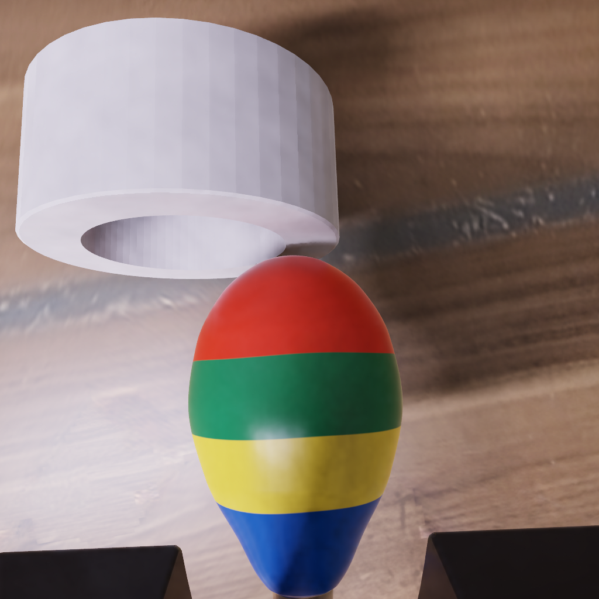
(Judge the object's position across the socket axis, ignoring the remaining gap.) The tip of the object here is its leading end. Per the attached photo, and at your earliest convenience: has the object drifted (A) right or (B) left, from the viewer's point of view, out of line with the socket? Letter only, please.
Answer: A
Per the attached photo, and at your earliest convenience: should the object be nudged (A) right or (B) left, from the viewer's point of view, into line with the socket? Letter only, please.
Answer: B
